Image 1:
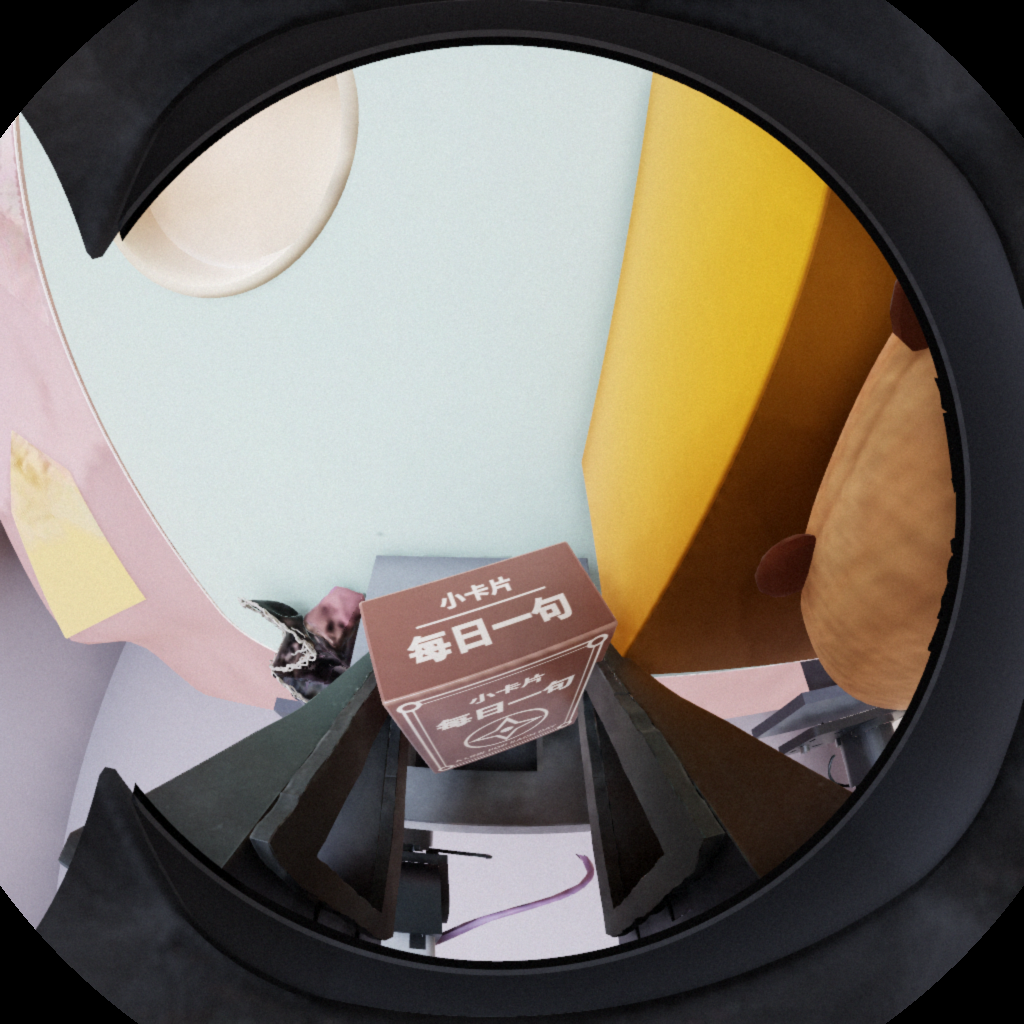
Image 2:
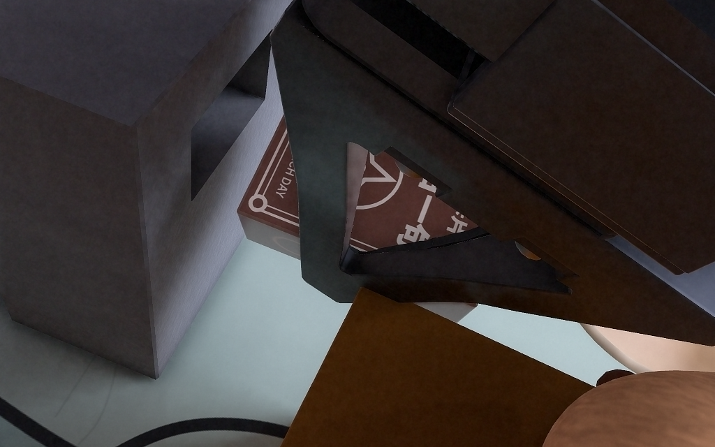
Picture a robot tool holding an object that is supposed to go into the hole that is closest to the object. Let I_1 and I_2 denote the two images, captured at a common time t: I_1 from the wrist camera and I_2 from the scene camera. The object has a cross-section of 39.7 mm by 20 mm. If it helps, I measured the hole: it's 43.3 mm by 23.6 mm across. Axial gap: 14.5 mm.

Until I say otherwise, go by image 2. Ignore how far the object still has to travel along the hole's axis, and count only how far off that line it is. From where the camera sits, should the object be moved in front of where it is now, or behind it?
behind
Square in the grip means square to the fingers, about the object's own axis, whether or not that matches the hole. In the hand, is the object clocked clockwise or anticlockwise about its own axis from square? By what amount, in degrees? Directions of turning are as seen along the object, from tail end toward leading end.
Anticlockwise, 20.2°
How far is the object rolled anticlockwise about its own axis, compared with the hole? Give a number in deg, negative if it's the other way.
22.4
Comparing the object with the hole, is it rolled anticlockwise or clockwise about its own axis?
Anticlockwise
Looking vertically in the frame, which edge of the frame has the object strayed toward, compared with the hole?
The bottom edge
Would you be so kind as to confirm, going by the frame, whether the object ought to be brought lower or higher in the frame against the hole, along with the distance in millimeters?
Higher, 5.4 mm
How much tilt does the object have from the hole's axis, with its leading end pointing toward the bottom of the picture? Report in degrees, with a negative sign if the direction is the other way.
-0.2
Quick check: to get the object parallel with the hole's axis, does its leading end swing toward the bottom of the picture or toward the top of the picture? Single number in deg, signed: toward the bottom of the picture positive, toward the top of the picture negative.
0.2
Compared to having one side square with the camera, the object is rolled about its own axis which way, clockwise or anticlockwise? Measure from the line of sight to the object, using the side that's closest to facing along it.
Clockwise
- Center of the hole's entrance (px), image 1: (469, 733)
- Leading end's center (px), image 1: (492, 718)
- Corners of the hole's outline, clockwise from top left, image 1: (403, 694), (541, 698), (543, 771), (394, 764)
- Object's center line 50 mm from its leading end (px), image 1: (486, 629)
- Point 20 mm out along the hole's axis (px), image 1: (463, 712)
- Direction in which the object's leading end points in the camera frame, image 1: [-0.01, 0.71, 0.71]
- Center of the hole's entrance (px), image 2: (233, 112)
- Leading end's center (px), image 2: (276, 152)
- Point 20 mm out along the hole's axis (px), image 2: (308, 141)
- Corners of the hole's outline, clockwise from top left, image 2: (273, 27), (265, 99), (191, 202), (190, 129)
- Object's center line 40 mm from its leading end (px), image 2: (433, 214)
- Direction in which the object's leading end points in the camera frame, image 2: [-0.93, -0.37, 0.07]
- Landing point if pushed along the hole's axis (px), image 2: (219, 131)
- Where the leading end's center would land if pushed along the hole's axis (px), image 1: (494, 732)
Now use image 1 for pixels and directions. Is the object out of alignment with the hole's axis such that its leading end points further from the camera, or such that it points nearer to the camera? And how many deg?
Further, 0.2°
